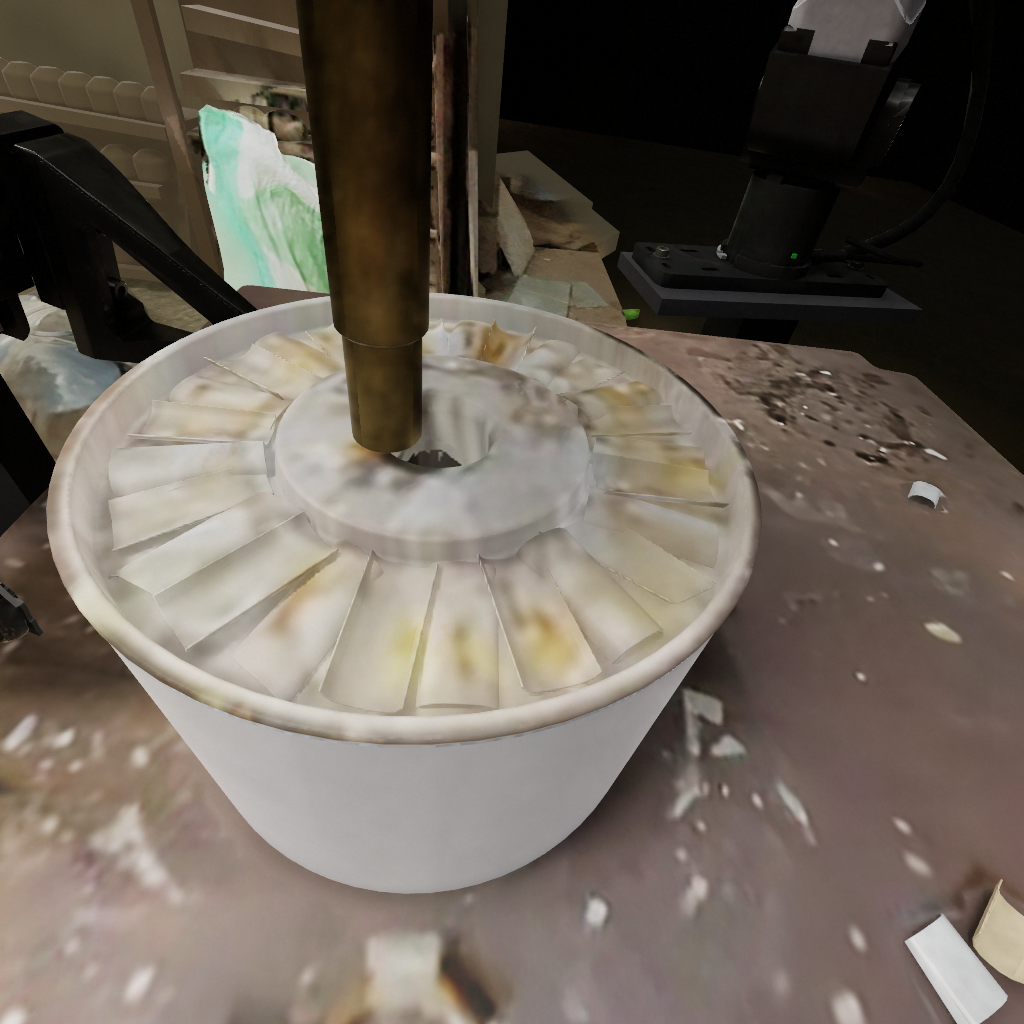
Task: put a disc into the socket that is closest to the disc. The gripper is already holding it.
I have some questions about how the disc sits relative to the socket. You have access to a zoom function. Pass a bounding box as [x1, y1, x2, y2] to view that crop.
[120, 150, 650, 680]
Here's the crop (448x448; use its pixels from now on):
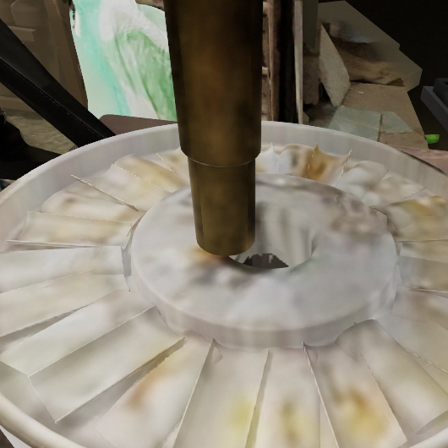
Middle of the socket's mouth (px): (269, 234)
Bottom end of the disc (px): (226, 238)
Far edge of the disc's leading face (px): (226, 222)
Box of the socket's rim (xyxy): [217, 207, 320, 267]
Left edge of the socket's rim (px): (217, 234)
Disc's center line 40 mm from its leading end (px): (216, 43)
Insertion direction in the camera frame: [-0.11, 0.72, 0.69]
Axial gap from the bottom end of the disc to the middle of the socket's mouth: 3 mm
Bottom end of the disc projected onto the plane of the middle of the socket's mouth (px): (226, 250)
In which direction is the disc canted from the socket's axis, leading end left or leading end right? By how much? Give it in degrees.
Left, 0.6°
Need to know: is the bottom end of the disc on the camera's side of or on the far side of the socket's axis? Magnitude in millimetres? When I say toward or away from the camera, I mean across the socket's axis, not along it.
Camera's side, 6 mm
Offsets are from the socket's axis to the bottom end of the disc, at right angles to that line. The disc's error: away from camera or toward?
Toward the camera.
